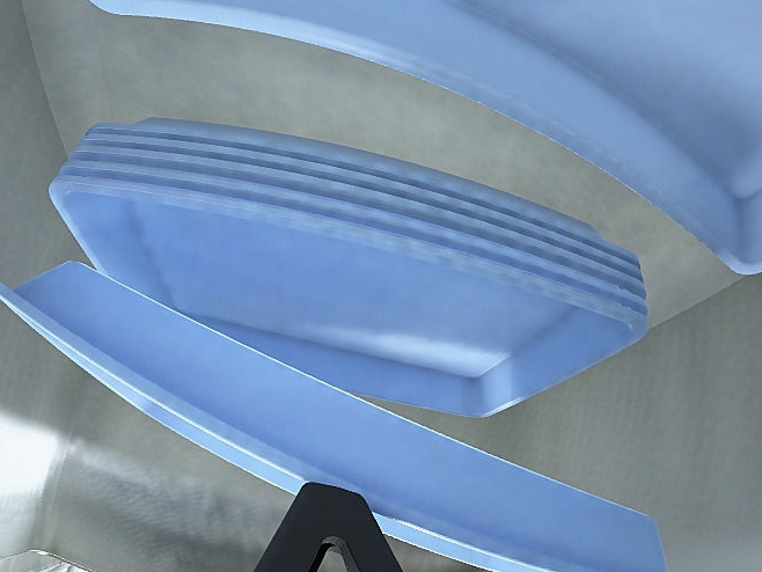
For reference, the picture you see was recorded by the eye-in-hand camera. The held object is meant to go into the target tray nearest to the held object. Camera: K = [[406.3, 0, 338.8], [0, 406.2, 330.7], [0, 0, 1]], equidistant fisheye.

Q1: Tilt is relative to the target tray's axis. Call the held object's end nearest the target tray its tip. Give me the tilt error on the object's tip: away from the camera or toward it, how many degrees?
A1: Away from the camera, 1.6°
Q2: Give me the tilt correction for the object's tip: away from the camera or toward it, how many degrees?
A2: Toward the camera, 1.6°
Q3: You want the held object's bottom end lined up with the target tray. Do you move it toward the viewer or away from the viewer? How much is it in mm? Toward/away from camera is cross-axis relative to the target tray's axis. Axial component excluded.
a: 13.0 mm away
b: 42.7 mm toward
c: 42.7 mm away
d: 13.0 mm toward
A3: a
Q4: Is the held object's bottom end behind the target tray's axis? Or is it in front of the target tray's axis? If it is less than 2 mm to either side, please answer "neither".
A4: In front
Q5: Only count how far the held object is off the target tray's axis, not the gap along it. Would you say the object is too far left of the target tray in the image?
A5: No
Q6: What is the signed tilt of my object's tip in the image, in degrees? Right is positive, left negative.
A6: 13.5°
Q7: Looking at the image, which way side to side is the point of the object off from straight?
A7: Right
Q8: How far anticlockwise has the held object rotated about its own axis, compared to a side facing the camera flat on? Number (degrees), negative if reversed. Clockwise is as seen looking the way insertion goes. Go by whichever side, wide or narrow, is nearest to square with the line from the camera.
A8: -0.5
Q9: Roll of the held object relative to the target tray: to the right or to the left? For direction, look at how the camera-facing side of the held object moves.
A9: Left
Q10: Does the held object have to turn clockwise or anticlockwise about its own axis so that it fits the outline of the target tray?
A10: Clockwise
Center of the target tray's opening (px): [331, 339]
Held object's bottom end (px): [340, 442]
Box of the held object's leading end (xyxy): [65, 252, 664, 526]
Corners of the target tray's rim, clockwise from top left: [51, 188], [644, 329], [479, 416], [155, 344]
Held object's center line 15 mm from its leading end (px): [327, 469]
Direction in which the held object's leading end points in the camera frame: [0.41, -0.81, 0.42]
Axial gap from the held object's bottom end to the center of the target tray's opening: 59.1 mm
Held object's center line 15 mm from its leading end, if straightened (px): [334, 471]
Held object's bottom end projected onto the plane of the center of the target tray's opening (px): [360, 335]
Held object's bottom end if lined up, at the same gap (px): [310, 440]
